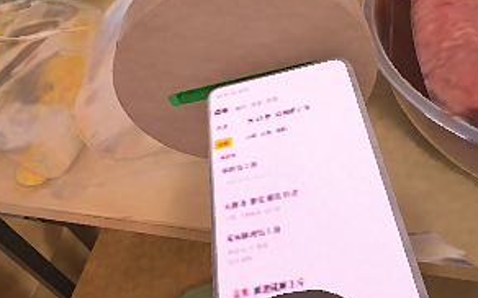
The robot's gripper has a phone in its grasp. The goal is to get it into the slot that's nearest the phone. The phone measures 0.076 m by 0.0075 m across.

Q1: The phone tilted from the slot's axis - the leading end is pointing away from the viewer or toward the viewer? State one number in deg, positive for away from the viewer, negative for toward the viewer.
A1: -2
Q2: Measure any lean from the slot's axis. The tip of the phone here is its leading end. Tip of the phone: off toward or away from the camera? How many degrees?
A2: Toward, 2°
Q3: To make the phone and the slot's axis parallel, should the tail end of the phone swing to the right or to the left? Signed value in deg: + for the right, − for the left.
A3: -1
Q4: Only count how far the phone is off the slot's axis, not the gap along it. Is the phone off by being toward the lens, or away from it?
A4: Toward the lens, 11 mm.
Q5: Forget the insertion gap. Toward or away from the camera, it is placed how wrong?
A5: Too much toward the camera
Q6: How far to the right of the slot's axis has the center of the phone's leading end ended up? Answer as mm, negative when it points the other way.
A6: 17
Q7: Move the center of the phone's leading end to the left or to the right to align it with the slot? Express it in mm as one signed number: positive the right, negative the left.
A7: -17
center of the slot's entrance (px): (244, 83)
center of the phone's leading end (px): (276, 75)
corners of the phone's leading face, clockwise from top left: (211, 87), (341, 54), (343, 63), (215, 95)
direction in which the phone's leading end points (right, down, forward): [-0.04, -0.65, 0.76]
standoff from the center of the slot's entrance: 6 mm
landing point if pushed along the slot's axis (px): (275, 66)
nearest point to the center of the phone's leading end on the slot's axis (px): (244, 92)
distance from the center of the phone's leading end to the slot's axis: 20 mm
